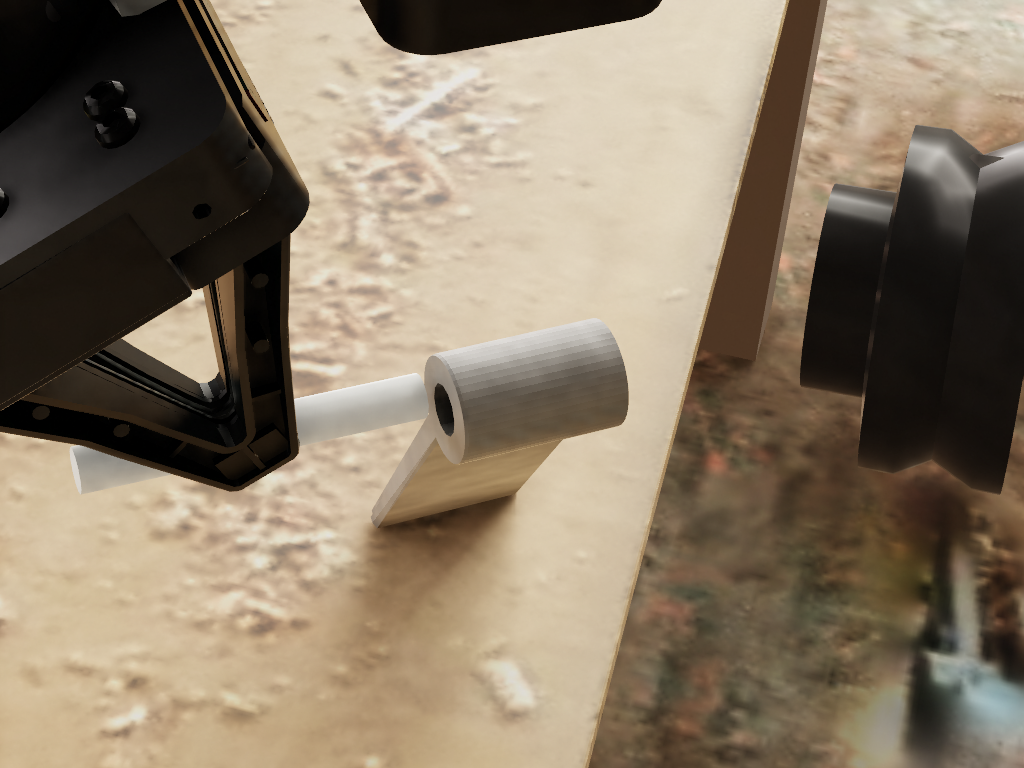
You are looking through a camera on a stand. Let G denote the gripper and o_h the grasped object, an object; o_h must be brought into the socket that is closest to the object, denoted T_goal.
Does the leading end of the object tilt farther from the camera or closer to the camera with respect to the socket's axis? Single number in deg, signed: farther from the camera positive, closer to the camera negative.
-1

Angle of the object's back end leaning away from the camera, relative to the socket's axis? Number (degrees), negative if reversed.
1

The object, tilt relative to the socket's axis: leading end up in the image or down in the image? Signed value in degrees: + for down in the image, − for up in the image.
1

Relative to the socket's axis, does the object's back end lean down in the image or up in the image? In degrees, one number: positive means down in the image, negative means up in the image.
-1

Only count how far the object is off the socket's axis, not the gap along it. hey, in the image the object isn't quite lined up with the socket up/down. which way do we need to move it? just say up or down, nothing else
down

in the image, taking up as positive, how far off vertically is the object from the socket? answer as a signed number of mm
+3.3 mm

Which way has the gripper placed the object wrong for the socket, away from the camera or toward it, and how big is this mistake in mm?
Away from the camera, 2.5 mm.

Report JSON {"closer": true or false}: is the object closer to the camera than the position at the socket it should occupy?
{"closer": false}

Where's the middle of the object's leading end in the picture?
(420, 395)

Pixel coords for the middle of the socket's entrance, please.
(444, 409)

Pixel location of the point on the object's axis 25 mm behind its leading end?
(281, 426)

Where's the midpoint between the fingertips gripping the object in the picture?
(254, 436)

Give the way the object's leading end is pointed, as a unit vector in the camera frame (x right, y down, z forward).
[0.93, -0.20, 0.31]

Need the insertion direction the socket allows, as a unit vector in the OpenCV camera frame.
[0.92, -0.21, 0.33]

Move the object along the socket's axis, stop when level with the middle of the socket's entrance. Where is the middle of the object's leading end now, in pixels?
(435, 392)
